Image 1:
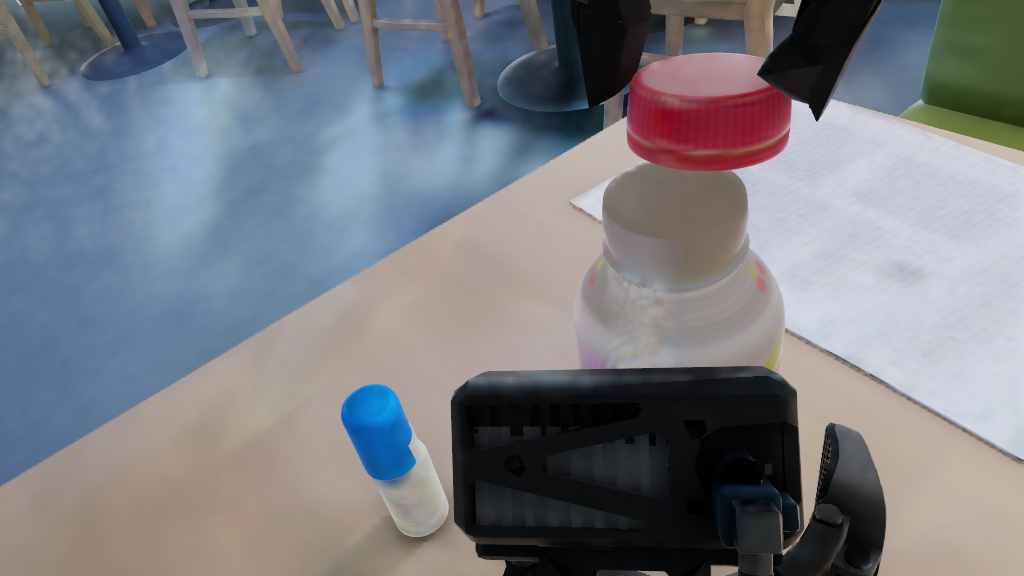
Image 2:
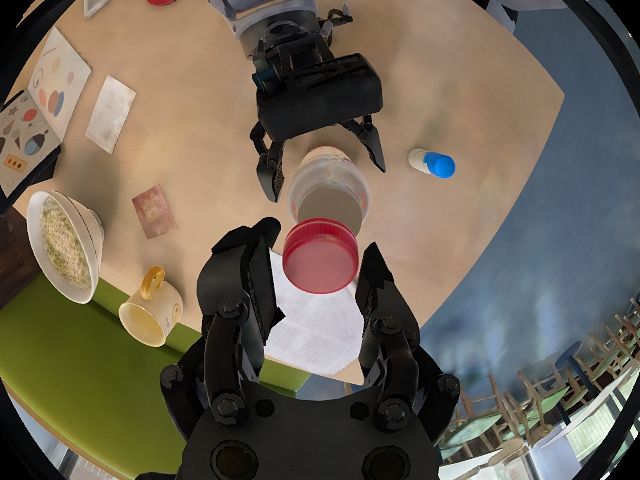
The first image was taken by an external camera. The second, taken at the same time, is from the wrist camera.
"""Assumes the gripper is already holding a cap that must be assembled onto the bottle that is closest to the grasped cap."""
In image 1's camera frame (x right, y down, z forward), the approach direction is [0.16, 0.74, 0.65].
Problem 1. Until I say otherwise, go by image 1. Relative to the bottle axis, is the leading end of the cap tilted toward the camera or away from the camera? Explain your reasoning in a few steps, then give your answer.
Leading end at (705, 139)
10 mm back along its center line: (707, 102)
If it were straight, that would be at (706, 105)
The difference has a component of 2.8 px away from the camera
At about 1.9 px/mm, that's 2.8 / 1.9 = 1.5 mm
Its tail end leans asin(1.5 / 10) = 9° that way, so its leading end points toward the camera
So: toward

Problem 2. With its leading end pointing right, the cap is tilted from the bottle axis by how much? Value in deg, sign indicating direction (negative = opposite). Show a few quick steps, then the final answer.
Leading end at (705, 139)
10 mm back along its center line: (707, 102)
If it were straight, that would be at (706, 105)
The difference has a component of 1.7 px right
At about 4.03 px/mm, that's 1.7 / 4.03 = 0.4 mm
Its tail end leans asin(0.4 / 10) = 2° that way, so its leading end points left
So: -2

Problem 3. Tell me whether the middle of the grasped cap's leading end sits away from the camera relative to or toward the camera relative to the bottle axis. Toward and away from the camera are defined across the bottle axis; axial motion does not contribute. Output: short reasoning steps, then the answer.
Image 1: leading end at (705, 139), bottle at (673, 194)
Image 2: leading end at (320, 249), bottle at (330, 220)
Let g be the gap along the axis, d the offset away from image 1's camera, and s the offset to the right in image 1
s ≈ 8.4 mm
In image 1 it looks 14.2 mm out along the axis: 0.82 g + 0.57 d - 0.01 s = 14.2
In image 2 it looks 15.7 mm out along the axis: 0.35 g + 0.93 d + 0.14 s = 15.7
Solving: g = 8.9 mm, d = 12.3 mm
So: away
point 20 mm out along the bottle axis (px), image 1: (671, 127)
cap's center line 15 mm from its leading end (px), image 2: (320, 265)
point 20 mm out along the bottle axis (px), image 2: (331, 234)
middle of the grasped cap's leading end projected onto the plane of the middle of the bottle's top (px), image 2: (320, 242)
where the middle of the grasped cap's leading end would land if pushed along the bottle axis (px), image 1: (705, 167)

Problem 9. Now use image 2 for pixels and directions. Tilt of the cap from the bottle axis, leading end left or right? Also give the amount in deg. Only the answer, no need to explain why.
right, 1 deg

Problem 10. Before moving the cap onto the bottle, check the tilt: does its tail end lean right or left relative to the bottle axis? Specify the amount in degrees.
left, 1 deg
